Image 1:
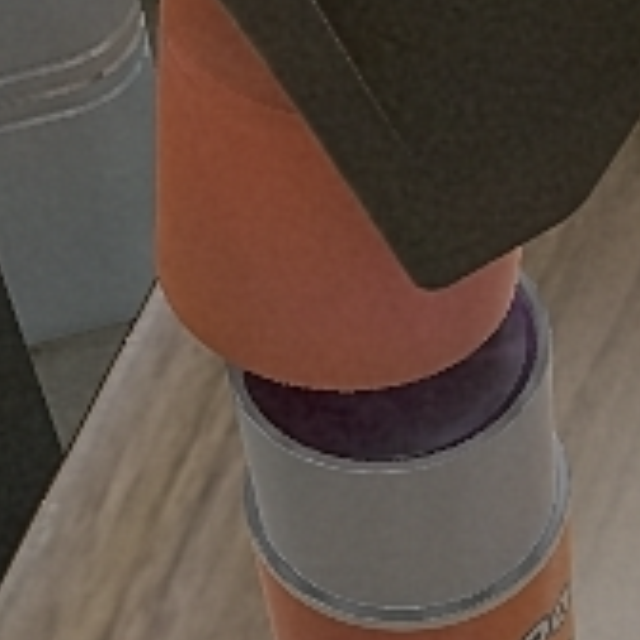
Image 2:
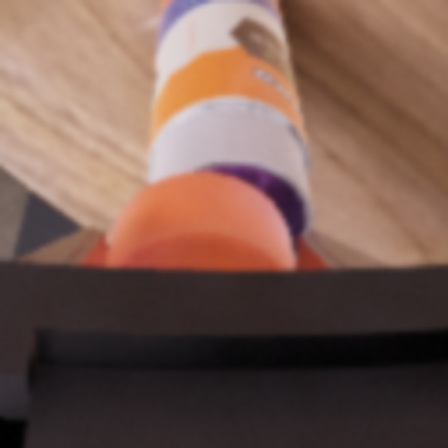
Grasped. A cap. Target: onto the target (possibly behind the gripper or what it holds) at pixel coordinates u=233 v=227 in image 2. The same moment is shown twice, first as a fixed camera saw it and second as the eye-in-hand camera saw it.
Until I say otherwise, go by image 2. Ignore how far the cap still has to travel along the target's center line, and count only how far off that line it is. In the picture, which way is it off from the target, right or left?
left

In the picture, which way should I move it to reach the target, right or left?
right

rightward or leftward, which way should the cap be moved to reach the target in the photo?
rightward

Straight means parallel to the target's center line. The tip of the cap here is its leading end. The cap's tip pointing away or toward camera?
away

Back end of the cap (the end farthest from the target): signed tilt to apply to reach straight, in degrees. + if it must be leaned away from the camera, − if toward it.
10°

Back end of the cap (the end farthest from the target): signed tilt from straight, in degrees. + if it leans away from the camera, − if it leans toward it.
-10°

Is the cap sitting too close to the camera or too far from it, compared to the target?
Too far

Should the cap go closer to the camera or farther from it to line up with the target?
Closer

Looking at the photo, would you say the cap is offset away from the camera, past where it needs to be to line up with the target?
Yes
